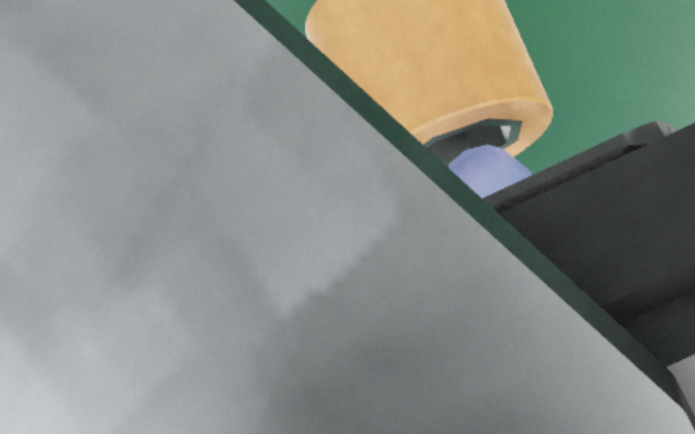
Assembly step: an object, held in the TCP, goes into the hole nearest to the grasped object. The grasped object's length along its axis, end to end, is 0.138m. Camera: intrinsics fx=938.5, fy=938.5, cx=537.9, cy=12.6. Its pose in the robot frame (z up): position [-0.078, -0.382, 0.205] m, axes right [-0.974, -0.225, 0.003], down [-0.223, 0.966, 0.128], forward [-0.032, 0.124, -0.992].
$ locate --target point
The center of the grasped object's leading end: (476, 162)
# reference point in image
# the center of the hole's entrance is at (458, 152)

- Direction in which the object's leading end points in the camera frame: [-0.31, -0.72, 0.61]
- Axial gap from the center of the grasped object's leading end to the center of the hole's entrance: 3.4 mm
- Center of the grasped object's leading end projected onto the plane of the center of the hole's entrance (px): (469, 144)

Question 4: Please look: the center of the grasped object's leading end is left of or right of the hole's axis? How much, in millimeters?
Right, 2.2 mm

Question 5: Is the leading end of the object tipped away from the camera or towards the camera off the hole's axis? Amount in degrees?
Away, 14°

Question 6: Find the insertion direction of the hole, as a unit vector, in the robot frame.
[0.54, -0.67, -0.51]

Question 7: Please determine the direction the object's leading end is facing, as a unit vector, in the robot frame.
[0.45, -0.55, -0.70]

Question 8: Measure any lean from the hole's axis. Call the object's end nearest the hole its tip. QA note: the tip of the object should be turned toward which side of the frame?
Left

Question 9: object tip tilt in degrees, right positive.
3
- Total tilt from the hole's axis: 14°
